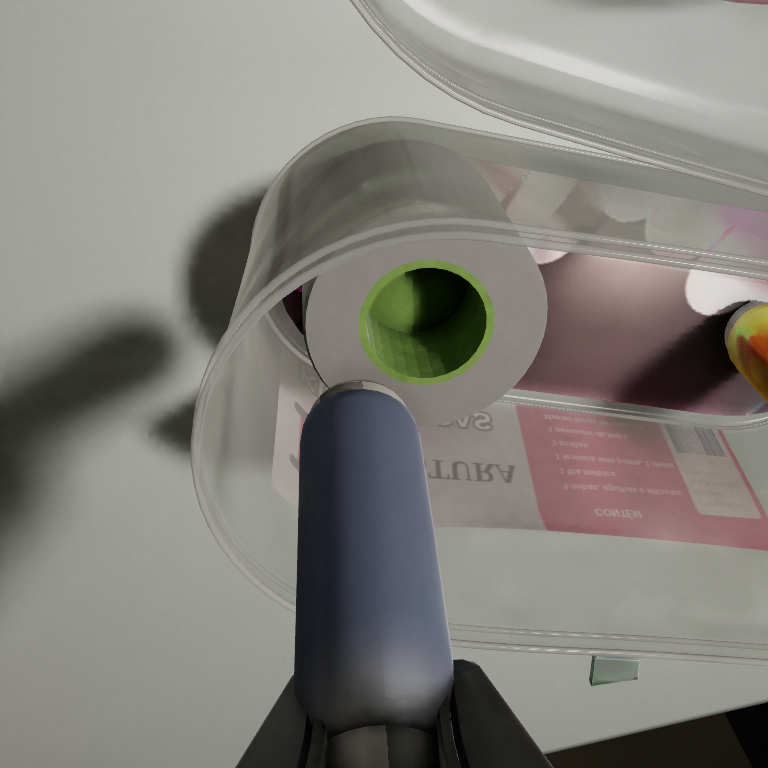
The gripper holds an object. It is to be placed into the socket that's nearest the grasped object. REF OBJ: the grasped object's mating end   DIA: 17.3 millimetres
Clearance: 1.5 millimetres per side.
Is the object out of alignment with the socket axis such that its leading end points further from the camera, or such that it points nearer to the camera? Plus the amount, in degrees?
Nearer, 4 degrees

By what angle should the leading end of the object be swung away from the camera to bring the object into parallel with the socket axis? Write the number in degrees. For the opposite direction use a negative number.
4

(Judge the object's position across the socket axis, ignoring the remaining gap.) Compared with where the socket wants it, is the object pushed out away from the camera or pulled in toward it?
Pushed out

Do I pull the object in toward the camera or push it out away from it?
Pull it in toward the camera, 1.6 mm.

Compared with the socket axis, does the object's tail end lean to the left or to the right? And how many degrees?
Left, 1 degree
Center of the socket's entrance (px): x=426, y=324
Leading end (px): x=358, y=419
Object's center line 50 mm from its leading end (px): x=386, y=722
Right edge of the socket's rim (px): x=487, y=312
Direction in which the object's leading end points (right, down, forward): [-0.08, -0.56, 0.82]
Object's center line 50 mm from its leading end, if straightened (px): x=391, y=699
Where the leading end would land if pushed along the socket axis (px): x=350, y=348
